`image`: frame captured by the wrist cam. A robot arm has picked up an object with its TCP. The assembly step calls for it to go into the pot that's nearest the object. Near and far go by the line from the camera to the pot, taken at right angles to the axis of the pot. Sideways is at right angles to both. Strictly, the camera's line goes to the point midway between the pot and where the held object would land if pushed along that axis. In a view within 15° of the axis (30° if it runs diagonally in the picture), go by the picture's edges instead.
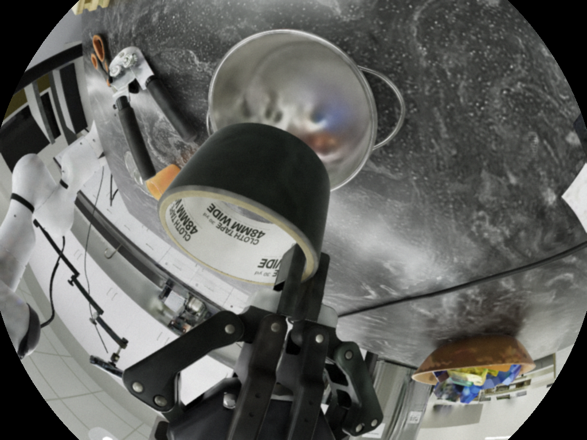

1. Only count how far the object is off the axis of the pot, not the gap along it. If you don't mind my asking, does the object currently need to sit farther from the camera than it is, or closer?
closer

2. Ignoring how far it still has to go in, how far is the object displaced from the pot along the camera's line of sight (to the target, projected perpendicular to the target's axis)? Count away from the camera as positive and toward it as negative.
+22.9 mm

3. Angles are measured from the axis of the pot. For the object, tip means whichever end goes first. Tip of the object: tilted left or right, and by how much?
Left by 11°

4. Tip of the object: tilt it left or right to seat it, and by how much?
Right by 11°
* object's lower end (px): [259, 185]
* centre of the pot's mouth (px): [279, 122]
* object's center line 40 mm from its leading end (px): [237, 237]
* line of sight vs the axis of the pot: 33 deg
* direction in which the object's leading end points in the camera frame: [0.20, -0.77, 0.61]
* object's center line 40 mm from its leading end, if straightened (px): [223, 230]
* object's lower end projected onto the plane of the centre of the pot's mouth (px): [280, 161]
